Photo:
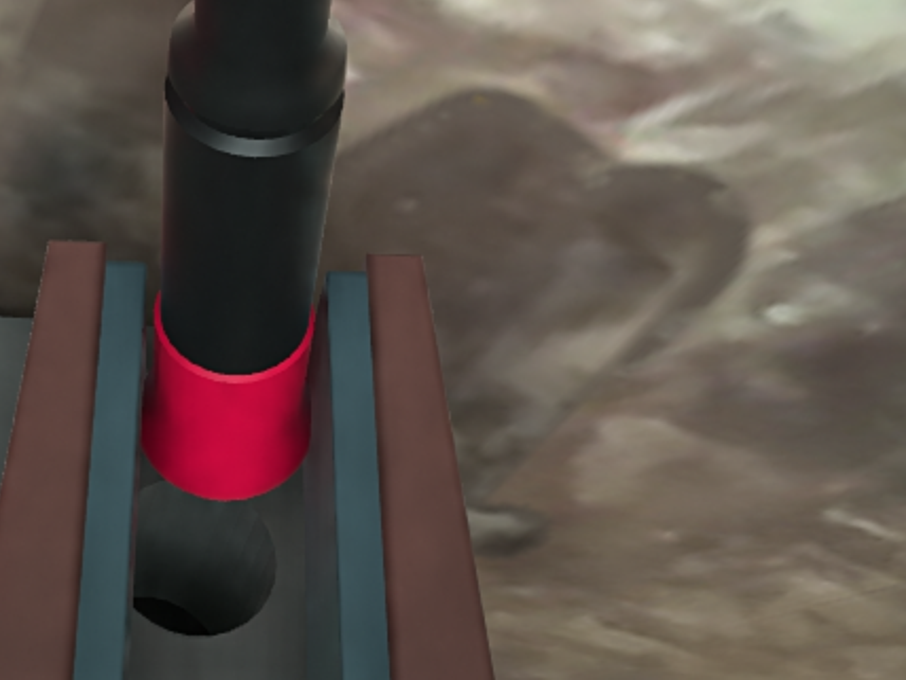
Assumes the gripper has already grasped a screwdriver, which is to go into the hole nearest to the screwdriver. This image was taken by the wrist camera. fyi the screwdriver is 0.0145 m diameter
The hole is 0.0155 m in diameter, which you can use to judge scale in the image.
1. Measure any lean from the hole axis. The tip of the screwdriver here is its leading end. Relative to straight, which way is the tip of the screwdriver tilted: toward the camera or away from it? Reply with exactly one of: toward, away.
away

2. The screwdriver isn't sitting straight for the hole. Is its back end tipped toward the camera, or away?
Toward

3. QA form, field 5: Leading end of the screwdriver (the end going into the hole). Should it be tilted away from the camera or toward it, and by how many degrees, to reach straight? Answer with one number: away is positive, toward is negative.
-8°

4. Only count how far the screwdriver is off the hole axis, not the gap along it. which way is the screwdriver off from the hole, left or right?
left

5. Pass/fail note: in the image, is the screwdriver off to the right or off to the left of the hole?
Off to the left

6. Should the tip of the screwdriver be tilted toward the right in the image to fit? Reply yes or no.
no

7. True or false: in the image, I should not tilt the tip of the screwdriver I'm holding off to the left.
False
